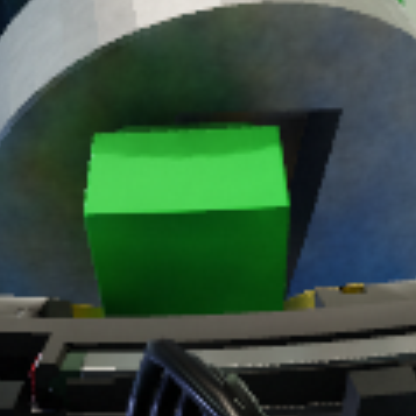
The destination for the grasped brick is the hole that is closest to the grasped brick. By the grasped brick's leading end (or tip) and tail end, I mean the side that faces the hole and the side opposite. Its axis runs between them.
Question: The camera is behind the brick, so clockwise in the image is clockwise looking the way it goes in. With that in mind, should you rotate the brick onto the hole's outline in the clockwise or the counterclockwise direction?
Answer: Rotate it in the clockwise direction.
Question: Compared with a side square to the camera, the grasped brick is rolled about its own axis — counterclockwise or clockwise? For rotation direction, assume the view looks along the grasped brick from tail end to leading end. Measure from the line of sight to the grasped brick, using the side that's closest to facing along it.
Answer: Counterclockwise
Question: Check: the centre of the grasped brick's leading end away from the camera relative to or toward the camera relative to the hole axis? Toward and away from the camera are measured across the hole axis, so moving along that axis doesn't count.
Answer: Toward
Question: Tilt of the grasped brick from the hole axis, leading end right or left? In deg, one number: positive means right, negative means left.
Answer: 9.8
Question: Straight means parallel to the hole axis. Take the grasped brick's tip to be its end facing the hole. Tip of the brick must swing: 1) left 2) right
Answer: 1
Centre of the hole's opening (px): (235, 233)
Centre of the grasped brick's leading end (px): (193, 233)
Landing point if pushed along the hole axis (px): (190, 222)
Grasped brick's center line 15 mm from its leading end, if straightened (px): (207, 289)
